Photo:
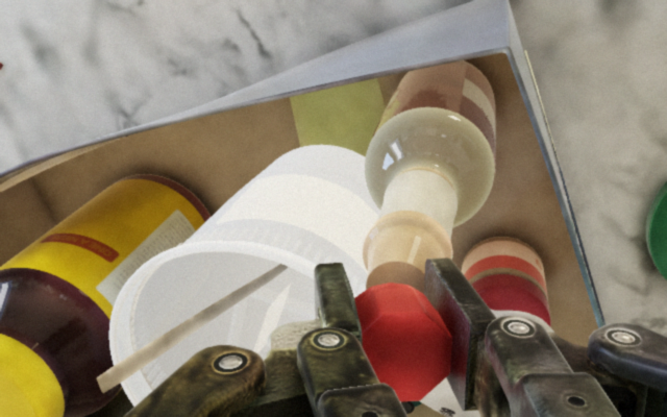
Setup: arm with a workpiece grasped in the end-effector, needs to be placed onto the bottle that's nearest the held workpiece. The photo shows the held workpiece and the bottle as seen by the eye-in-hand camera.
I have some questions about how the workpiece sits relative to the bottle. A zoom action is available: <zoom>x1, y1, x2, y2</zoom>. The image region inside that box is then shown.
<zoom>270, 240, 430, 400</zoom>
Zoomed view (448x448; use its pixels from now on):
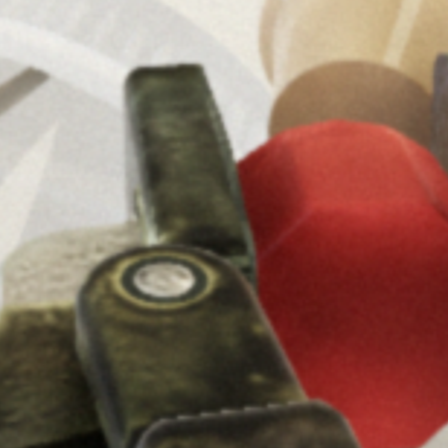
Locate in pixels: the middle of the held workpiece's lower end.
(332,242)
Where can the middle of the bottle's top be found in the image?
(357,140)
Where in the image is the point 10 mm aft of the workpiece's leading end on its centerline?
(355,301)
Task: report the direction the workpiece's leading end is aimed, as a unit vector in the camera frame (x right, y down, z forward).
[-0.11, -0.32, 0.94]
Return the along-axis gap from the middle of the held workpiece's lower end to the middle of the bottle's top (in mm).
16.2
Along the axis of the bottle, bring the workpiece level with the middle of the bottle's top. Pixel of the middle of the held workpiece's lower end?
(356,144)
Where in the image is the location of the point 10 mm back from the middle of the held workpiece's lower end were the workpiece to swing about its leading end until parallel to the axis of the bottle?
(315,312)
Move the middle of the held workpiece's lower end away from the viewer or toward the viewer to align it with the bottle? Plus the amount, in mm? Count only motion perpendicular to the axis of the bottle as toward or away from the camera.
0.5 mm toward
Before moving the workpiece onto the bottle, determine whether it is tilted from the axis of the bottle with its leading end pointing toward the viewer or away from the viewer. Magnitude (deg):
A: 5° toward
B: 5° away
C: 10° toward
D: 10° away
D
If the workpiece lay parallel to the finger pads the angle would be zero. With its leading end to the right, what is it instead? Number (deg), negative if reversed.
0
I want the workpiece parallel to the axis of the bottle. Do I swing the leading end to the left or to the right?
right
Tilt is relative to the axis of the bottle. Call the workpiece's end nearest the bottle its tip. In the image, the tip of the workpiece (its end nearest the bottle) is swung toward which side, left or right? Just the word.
left
